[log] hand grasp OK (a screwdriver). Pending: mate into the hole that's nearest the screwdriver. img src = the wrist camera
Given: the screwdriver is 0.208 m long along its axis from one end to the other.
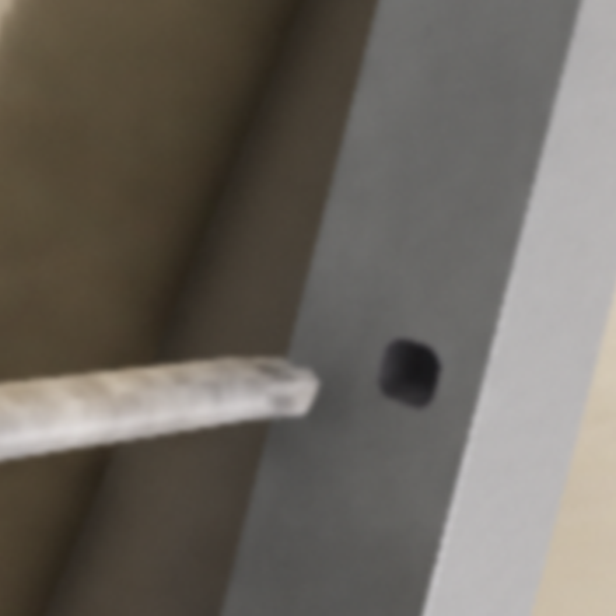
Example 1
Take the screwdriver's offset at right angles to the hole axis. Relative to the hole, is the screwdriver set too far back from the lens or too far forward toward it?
Too far back from the lens, 4.5 mm.

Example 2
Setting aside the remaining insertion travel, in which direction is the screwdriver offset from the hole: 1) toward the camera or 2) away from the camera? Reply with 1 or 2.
2

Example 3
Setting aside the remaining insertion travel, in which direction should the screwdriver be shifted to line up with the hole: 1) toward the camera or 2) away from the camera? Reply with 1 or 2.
1
